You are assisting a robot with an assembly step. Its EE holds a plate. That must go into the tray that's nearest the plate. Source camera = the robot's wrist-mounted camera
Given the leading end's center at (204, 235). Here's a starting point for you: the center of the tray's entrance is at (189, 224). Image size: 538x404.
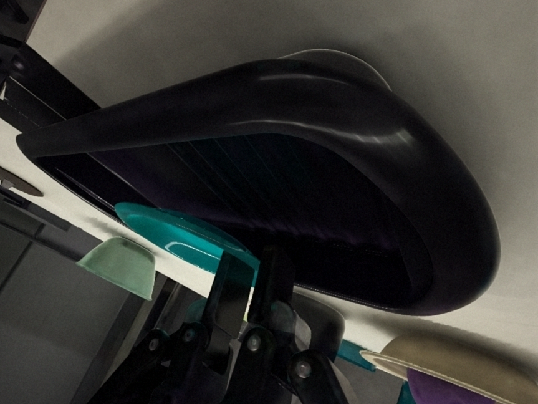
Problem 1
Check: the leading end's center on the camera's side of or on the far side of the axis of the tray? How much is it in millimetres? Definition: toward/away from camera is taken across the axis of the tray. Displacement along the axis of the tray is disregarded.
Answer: Hard to tell from this view: somewhere between 6.0 mm to the camera's side and 4.0 mm to the far side. A closer look or another angle would help.
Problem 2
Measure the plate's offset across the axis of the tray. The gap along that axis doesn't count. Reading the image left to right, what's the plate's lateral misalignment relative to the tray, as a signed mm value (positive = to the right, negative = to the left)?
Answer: +10.7 mm
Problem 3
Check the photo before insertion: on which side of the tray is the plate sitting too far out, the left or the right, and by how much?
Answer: The right, 10.7 mm
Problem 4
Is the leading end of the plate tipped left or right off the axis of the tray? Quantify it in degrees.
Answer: 0 degrees
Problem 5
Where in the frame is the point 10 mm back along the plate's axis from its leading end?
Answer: (197, 251)
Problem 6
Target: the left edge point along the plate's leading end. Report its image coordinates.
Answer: (155, 211)
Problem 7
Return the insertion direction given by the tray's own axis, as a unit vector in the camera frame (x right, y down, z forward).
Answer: [0.42, -0.87, 0.26]
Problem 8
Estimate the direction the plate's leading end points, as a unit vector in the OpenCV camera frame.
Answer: [0.42, -0.87, 0.27]
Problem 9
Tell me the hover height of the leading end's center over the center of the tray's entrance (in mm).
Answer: 1.4 mm
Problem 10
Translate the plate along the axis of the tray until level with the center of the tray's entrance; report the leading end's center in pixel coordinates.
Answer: (205, 233)
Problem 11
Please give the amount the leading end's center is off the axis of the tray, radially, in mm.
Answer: 10.7 mm
